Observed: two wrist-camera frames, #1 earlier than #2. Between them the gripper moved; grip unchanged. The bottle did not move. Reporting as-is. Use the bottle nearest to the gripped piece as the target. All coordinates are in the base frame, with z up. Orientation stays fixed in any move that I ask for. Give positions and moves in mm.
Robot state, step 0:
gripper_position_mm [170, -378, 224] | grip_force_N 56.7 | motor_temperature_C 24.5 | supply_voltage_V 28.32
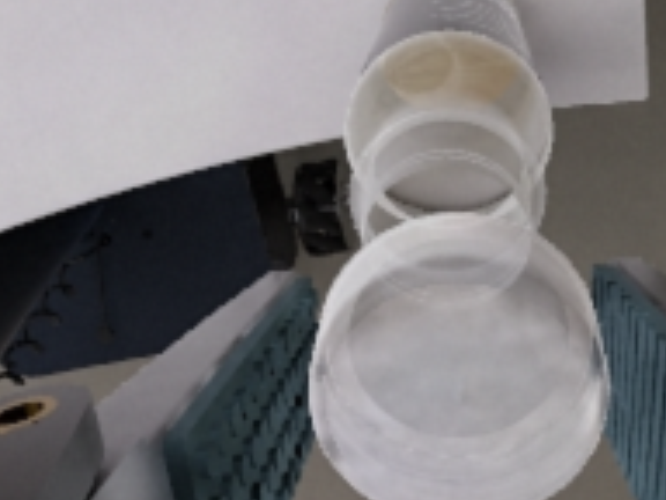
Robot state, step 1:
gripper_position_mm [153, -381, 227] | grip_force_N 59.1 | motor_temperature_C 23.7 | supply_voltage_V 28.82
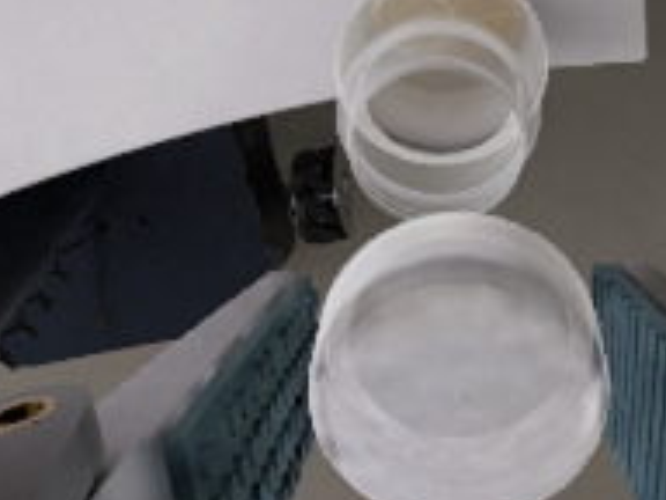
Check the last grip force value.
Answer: 59.1 N

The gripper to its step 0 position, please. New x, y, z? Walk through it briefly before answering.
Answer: Now at [153, -381, 227]
Move by [17, 3, -3]
x: 153 + 17 = 170
y: -381 + 3 = -378
z: 227 - 3 = 224
So: [170, -378, 224]
